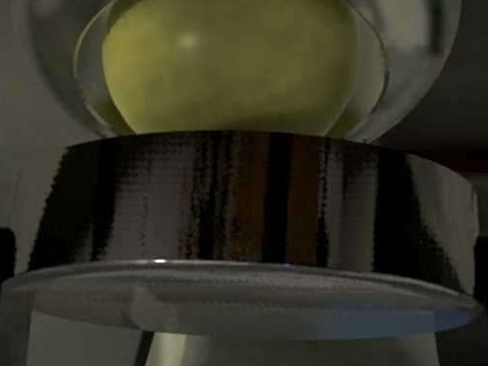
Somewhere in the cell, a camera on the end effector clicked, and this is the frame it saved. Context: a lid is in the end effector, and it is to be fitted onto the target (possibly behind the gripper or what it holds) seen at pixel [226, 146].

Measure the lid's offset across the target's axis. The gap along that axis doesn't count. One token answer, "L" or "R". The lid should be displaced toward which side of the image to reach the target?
L
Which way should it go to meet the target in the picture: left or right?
Left
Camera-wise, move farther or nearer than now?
Farther
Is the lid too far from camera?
No
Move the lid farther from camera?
Yes
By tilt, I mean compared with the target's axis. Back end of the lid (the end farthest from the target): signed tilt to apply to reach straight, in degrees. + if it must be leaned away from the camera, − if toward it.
-15°
